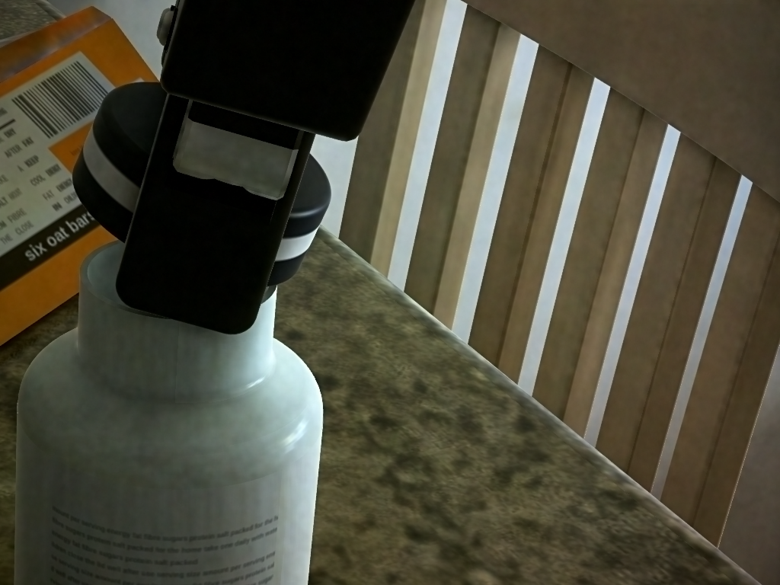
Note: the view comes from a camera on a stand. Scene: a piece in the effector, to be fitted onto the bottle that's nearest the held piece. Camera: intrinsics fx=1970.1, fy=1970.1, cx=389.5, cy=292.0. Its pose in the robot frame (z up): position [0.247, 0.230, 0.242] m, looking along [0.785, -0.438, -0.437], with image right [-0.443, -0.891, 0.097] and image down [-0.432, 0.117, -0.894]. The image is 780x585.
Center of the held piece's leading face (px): [187, 218]
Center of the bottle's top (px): [179, 274]
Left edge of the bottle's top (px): [79, 269]
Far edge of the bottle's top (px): [181, 233]
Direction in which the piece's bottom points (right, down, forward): [-0.42, 0.81, 0.41]
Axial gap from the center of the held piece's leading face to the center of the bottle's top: 6.6 mm
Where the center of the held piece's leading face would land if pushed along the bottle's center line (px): [185, 255]
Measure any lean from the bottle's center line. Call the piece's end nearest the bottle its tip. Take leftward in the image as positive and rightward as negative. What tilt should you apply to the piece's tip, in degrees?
-19°
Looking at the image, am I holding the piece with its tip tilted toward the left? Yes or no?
Yes
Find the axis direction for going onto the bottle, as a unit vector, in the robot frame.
[0.00, 0.00, -1.00]
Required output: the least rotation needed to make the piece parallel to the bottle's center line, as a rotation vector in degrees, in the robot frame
[-17, 9, 0]
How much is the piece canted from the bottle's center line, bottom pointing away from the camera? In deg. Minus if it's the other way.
+2
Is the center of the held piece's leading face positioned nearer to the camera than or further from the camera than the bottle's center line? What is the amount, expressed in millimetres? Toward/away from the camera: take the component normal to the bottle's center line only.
Further, 7.4 mm
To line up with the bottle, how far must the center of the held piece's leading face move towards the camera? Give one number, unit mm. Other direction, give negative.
+7.4
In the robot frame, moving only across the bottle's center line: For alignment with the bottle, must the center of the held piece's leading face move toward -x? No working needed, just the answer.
Yes
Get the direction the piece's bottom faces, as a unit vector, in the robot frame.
[0.15, 0.29, -0.95]
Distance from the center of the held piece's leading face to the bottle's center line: 7.4 mm
